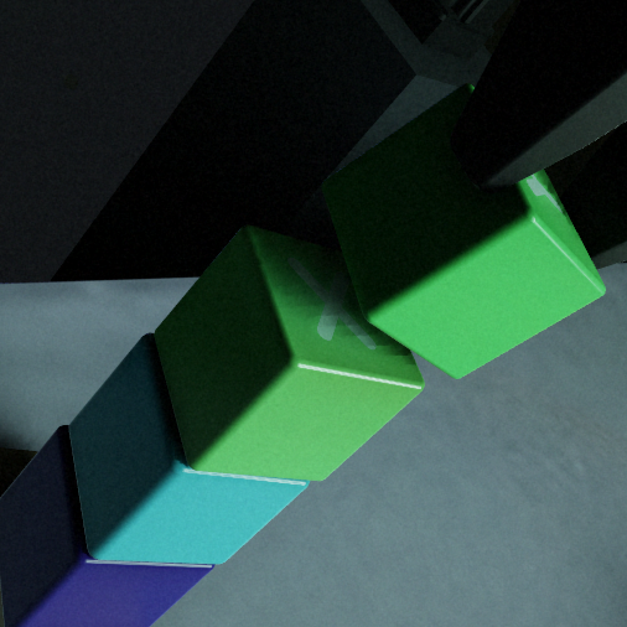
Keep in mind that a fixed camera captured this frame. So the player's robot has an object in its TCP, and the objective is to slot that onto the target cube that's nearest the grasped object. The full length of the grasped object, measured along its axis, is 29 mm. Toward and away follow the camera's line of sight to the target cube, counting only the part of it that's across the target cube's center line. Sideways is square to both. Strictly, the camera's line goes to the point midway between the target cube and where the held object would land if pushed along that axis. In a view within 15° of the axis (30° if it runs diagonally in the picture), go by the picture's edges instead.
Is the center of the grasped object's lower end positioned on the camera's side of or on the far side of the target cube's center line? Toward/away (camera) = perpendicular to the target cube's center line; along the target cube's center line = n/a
Far side
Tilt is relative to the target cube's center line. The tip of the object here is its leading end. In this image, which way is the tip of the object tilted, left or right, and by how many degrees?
Left, 13 degrees
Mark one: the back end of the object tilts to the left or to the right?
right
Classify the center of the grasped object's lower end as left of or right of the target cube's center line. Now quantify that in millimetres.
Right, 4 mm
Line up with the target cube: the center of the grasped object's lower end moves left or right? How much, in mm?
Left, 4 mm
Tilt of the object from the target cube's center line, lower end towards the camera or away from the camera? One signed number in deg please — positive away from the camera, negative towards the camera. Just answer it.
-10
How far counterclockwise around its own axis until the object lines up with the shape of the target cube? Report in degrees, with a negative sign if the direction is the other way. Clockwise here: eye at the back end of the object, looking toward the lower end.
3
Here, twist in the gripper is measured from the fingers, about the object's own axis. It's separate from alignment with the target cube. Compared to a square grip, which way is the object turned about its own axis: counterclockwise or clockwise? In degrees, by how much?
Clockwise, 3°
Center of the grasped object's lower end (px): (387, 283)
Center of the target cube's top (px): (337, 304)
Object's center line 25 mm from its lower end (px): (516, 202)
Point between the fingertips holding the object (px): (513, 213)
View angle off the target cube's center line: 60°
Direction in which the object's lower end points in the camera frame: [-0.80, 0.51, 0.31]
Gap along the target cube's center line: 6 mm
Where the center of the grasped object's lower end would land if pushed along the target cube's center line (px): (365, 306)
